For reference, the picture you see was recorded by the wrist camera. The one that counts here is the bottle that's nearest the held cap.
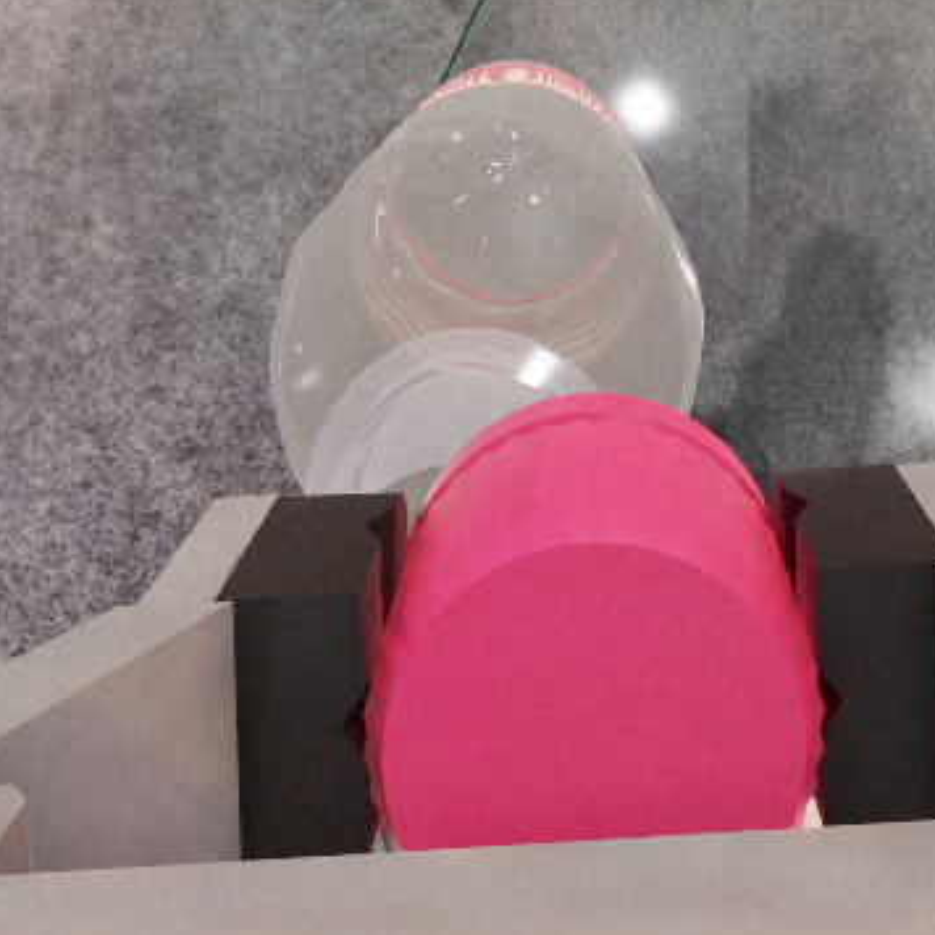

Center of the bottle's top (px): (455, 590)
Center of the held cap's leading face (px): (593, 581)
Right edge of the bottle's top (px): (604, 587)
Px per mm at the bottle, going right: 11.8
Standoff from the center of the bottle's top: 5 mm
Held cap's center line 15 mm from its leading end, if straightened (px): (605, 706)
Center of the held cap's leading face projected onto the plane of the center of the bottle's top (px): (590, 551)
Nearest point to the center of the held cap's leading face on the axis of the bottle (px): (451, 622)
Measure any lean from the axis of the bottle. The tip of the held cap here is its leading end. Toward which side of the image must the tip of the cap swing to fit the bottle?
Left
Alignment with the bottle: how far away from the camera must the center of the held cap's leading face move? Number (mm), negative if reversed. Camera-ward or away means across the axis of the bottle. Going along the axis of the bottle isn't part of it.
3
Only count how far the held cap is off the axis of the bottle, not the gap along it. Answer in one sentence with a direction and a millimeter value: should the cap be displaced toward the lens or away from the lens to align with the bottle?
It should be displaced 3 mm away from the lens.
